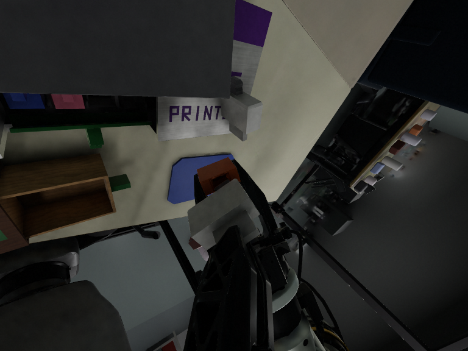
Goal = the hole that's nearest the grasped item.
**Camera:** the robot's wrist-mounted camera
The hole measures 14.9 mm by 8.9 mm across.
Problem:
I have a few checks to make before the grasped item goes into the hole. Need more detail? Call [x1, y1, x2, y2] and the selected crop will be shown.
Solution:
[180, 150, 280, 250]
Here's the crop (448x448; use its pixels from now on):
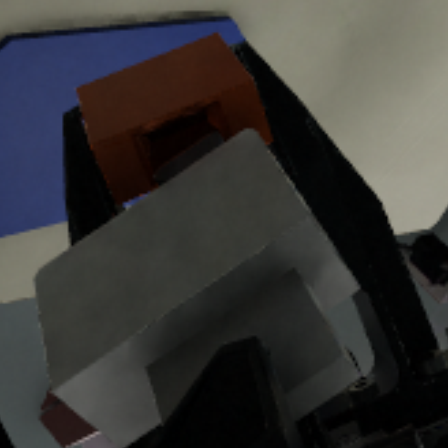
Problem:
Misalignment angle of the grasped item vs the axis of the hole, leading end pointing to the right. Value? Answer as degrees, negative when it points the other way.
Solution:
-1
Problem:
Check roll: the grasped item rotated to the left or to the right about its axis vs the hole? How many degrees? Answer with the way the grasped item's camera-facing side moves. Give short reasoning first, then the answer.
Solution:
Across its leading end, its midline runs from (163, 177) to (219, 139)
Matched to the hole, that would run from (160, 171) to (222, 145)
So it's rolled about 14° to the left
Answer: 14 degrees left
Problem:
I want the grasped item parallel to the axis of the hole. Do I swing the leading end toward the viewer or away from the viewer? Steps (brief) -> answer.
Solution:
If it were straight, the grasped item would be seen about 29° from end-on
It's seen about 35° from end-on
Its back end leans 35 - 29 = 6° away from the viewer, so its leading end points toward the viewer
Answer: Away
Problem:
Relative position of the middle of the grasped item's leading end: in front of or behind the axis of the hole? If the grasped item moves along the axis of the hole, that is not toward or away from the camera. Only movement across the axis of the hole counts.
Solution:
Behind
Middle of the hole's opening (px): (185, 143)
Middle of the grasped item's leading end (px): (191, 158)
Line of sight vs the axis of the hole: 27 degrees
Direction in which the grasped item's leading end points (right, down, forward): [-0.30, -0.47, 0.83]
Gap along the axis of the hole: 2.1 mm
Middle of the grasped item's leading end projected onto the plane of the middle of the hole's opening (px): (189, 153)
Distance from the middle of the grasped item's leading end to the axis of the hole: 2.3 mm
